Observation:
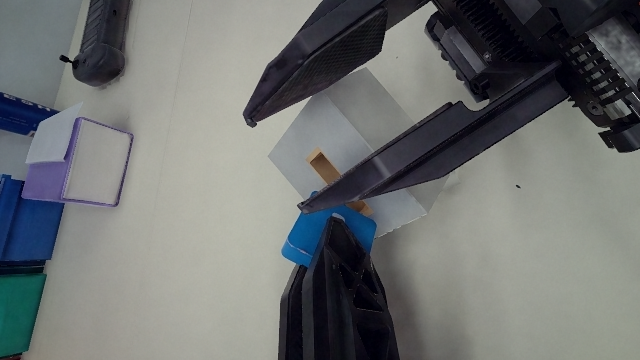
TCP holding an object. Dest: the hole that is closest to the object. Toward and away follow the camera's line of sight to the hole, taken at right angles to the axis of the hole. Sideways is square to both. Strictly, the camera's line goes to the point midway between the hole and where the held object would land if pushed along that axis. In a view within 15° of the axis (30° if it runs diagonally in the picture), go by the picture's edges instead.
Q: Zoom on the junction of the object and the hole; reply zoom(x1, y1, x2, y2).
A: zoom(230, 100, 430, 300)
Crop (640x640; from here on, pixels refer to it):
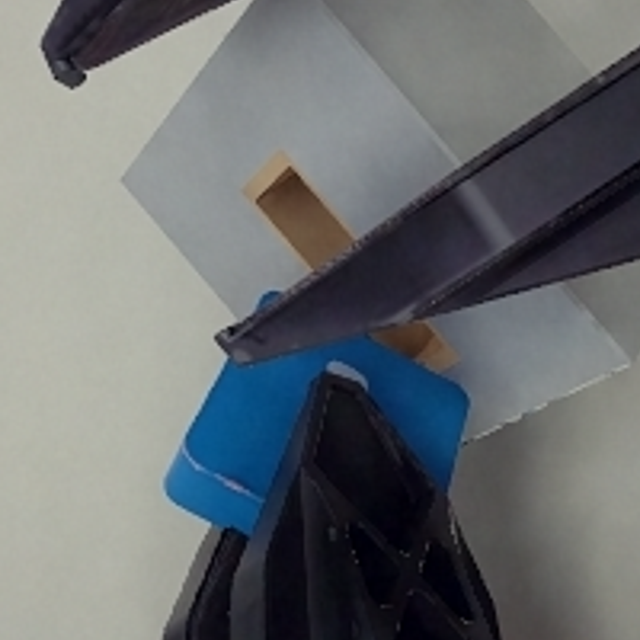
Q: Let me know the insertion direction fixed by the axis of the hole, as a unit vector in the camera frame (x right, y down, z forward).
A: [0.56, -0.46, 0.69]
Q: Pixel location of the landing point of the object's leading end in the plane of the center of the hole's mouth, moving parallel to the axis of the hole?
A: (372, 342)
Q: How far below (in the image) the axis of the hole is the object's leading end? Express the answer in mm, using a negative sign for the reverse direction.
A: 10
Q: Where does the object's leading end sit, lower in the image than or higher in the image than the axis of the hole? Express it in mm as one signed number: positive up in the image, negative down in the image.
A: -10
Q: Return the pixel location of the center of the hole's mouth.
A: (347, 272)
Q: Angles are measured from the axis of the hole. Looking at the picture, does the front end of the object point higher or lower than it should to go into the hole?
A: higher
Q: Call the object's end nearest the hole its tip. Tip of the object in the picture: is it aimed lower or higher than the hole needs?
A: higher
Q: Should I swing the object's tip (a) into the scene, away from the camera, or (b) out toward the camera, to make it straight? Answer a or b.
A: b
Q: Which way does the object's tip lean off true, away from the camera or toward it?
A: Away
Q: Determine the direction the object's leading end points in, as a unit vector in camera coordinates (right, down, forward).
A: [0.32, -0.59, 0.74]
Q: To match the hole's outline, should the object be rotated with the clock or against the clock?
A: with
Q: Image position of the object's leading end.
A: (358, 356)
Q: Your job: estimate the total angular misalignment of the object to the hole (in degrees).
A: 16°
